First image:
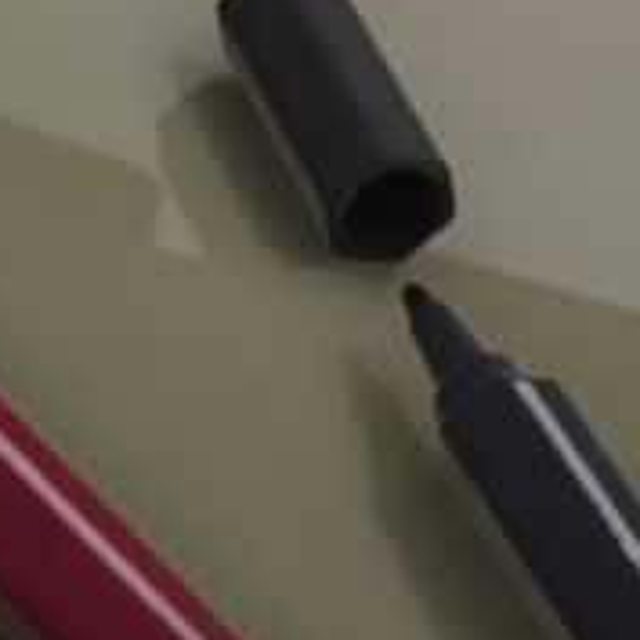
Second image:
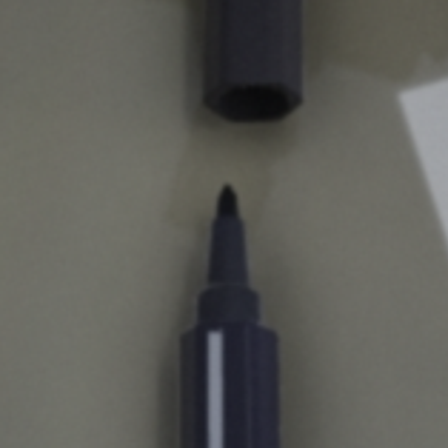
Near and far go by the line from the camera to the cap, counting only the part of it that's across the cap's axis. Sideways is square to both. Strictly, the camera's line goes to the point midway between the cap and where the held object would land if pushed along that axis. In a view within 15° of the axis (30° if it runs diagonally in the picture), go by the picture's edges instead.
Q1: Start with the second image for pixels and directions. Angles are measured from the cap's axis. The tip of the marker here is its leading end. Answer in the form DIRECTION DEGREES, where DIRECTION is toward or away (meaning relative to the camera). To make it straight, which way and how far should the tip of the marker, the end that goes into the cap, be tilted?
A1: toward 3
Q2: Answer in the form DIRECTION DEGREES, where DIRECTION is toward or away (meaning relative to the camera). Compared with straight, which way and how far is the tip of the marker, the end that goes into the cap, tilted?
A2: away 3
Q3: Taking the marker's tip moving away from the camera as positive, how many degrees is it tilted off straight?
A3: 3°
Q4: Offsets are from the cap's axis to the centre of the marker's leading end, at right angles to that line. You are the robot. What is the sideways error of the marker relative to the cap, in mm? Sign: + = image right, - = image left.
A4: -3 mm
